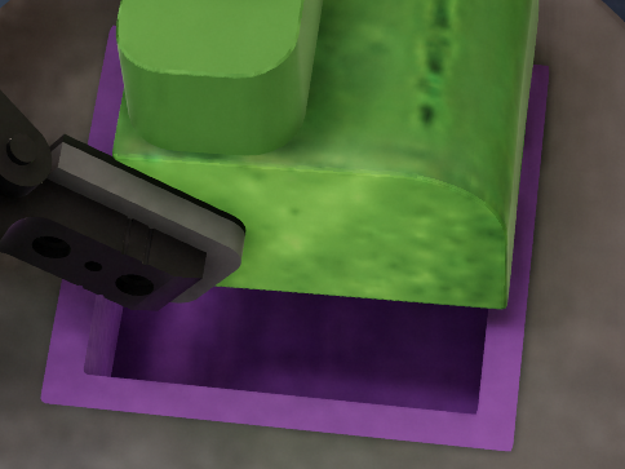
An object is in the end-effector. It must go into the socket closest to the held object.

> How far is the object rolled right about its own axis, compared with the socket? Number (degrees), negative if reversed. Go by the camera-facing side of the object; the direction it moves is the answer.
0
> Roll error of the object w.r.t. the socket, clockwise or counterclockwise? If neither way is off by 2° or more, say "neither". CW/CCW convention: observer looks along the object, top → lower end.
neither
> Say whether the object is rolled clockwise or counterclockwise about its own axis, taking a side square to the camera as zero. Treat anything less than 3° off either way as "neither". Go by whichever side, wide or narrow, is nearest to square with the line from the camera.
clockwise
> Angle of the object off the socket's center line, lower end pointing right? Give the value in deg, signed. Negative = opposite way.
3
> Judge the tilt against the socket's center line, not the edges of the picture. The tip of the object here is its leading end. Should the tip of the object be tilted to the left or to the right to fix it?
The tip should be tilted to the left.
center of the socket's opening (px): [301, 229]
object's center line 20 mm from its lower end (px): [336, 75]
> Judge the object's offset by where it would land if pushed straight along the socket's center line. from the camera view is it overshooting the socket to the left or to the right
to the right
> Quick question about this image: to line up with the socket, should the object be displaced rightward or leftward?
It should be displaced leftward.
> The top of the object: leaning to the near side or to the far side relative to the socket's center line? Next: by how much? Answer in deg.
1° to the far side
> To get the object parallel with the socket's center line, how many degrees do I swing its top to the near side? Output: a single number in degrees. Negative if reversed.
1
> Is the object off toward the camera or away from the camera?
away from the camera
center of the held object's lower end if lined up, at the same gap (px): [301, 213]
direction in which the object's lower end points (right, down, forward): [0.10, 0.52, 0.85]
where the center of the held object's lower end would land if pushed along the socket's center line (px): [340, 160]
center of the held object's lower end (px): [341, 144]
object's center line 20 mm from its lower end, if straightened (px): [342, 76]
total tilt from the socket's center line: 3°
